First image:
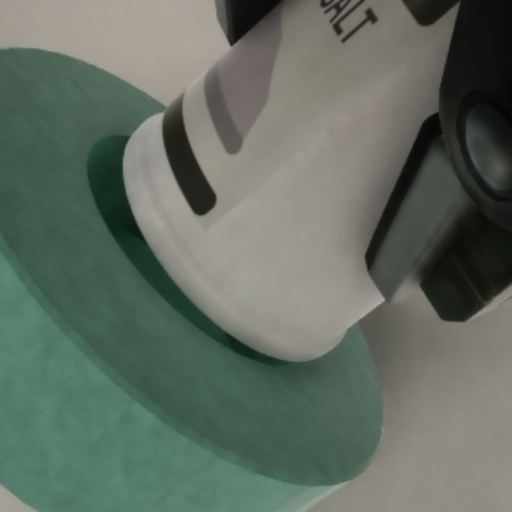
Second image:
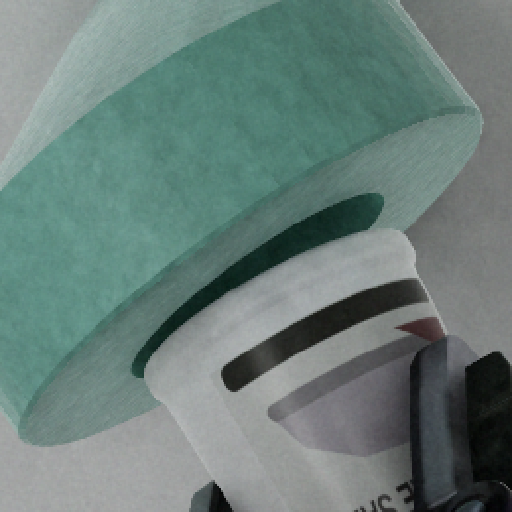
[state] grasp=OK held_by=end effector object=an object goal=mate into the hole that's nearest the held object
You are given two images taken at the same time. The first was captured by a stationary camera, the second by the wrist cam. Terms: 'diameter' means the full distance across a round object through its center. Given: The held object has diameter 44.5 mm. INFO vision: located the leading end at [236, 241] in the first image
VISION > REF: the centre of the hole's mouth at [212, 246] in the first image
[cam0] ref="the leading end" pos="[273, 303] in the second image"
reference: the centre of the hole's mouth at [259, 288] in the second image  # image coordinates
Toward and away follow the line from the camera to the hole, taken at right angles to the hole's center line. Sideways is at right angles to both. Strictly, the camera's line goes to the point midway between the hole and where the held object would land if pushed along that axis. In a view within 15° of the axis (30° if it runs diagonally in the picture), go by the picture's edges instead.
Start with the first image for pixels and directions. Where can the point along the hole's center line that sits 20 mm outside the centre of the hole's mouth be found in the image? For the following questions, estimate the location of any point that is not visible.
[305, 156]

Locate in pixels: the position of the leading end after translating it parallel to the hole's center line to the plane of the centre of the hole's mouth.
[226, 251]

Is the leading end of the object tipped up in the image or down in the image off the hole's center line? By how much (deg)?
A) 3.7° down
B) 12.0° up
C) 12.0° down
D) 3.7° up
D

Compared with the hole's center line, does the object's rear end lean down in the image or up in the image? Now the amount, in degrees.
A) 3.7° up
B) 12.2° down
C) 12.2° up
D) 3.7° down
D

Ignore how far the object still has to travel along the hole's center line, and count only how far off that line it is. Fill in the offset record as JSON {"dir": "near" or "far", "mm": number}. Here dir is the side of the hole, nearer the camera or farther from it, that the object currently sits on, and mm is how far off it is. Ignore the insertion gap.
{"dir": "far", "mm": 2.4}

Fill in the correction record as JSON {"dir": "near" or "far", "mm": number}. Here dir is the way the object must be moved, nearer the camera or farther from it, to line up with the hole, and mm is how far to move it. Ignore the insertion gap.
{"dir": "near", "mm": 2.4}

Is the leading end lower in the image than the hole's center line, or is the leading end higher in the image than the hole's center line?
lower

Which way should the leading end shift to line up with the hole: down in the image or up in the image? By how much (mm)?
2.1 mm up

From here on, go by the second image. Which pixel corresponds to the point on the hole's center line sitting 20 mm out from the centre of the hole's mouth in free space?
[338, 399]

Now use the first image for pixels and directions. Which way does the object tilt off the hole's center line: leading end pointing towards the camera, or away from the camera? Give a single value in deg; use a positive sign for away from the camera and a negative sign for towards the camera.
5.5

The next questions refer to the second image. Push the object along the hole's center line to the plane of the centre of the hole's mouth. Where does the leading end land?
[264, 290]

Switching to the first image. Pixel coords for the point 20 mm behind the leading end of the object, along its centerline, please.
[333, 162]

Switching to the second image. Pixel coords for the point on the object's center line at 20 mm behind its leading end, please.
[337, 421]
